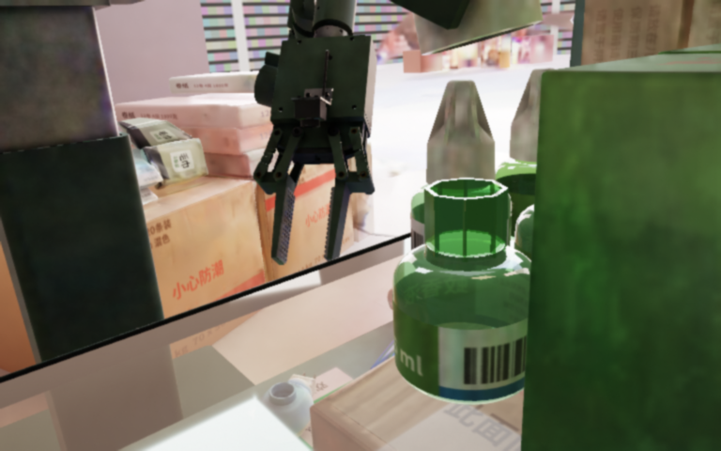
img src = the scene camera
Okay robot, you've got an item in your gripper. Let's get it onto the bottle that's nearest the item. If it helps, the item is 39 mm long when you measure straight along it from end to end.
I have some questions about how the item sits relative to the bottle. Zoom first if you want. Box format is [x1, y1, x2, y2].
[270, 0, 640, 370]
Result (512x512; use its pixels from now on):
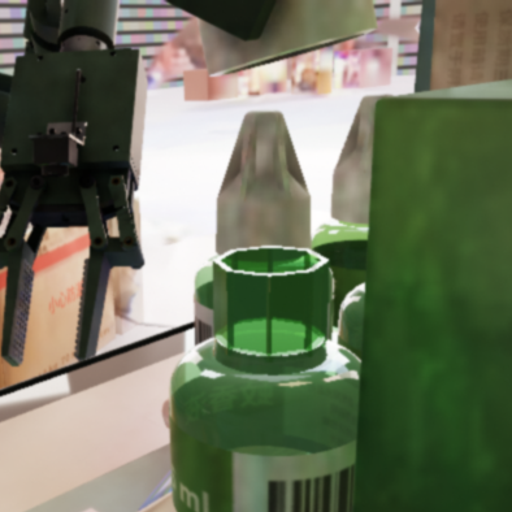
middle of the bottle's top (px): (270, 259)
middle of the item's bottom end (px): (291, 55)
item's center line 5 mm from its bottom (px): (284, 23)
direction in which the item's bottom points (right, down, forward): [0.26, 0.94, 0.23]
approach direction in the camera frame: [0.05, 0.94, 0.33]
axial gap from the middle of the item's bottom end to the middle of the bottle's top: 37 mm
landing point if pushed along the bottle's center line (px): (287, 272)
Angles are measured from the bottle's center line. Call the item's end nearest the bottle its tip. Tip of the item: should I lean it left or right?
Left.
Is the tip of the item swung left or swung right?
It's swung right.
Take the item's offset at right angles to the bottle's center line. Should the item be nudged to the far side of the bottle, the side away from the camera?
Yes
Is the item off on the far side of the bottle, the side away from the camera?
No
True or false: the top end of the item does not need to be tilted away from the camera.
True
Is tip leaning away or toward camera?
toward
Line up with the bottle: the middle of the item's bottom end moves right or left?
left
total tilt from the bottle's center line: 12.9 deg
